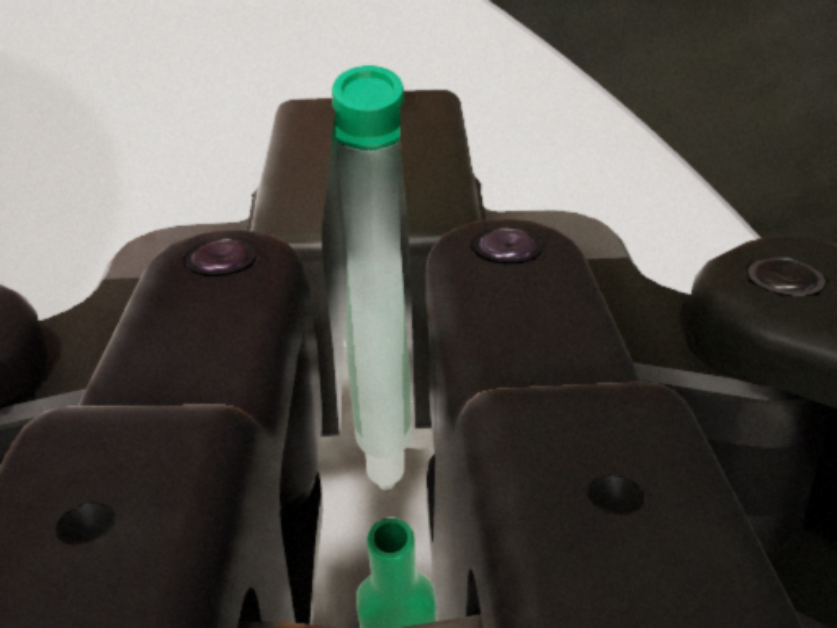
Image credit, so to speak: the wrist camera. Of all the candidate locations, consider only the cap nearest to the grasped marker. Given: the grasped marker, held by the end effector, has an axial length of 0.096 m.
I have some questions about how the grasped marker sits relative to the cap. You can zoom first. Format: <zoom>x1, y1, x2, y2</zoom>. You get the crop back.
<zoom>240, 360, 490, 610</zoom>
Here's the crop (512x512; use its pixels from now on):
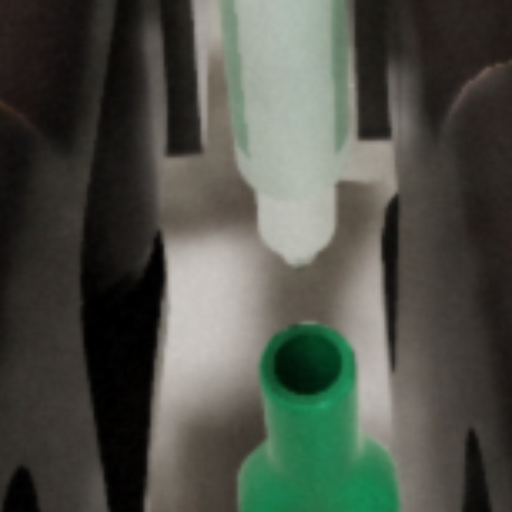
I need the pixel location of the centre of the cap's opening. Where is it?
[307, 363]
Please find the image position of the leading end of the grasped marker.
[299, 265]
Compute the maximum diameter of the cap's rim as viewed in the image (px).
70 px
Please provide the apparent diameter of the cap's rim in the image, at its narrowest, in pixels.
61 px
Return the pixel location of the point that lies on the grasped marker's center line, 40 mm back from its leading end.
[287, 29]
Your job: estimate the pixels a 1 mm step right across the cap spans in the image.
9.6
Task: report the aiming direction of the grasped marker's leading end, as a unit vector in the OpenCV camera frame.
[0.00, 0.61, 0.79]
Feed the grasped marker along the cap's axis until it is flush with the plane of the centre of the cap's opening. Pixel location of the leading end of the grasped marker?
[310, 378]
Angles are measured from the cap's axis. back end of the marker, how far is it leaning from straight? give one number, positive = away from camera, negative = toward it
-5.7°
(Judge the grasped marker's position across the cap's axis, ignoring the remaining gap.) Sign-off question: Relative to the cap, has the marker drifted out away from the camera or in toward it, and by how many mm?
In toward the camera, 1.7 mm
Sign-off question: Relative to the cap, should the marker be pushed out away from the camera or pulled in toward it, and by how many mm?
Out away from the camera, 1.7 mm
